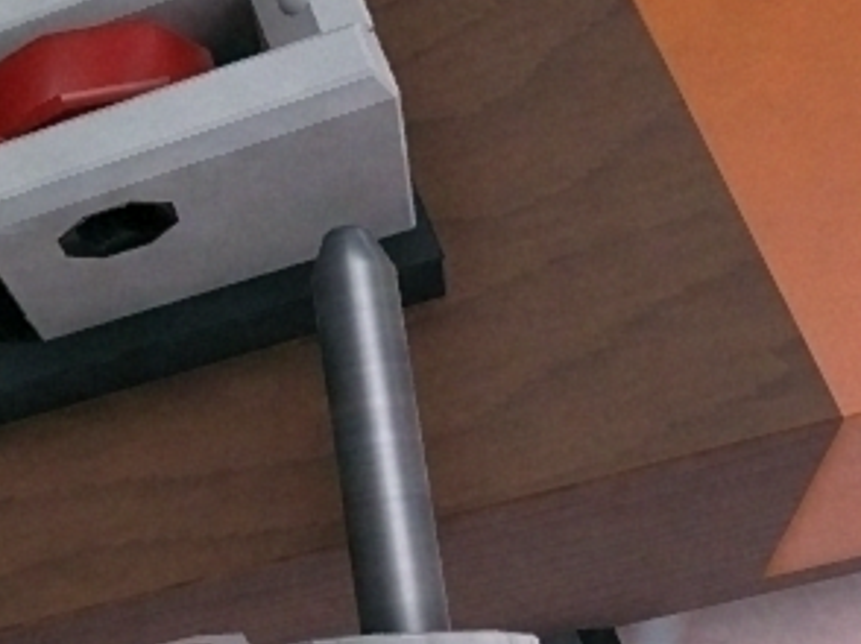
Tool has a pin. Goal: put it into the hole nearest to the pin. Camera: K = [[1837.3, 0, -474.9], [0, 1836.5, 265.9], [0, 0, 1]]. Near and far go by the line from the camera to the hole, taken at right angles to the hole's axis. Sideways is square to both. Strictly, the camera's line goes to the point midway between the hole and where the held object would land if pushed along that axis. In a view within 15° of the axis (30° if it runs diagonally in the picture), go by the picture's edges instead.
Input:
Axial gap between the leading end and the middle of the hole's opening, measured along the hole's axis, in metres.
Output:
0.0057 m
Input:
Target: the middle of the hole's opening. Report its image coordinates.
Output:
[117, 229]
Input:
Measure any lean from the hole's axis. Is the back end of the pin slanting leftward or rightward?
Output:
It slants leftward.
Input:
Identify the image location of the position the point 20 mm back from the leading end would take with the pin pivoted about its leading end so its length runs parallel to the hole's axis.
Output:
[459, 521]
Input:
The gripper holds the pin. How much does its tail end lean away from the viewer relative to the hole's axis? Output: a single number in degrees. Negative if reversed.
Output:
+7
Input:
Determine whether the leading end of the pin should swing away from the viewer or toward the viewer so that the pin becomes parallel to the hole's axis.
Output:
Away
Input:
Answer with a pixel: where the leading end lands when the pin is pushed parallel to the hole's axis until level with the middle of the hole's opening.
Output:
[316, 153]
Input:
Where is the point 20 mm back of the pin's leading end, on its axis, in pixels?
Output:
[391, 539]
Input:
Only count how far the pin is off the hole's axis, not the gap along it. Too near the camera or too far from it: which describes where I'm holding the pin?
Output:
Too near the camera.
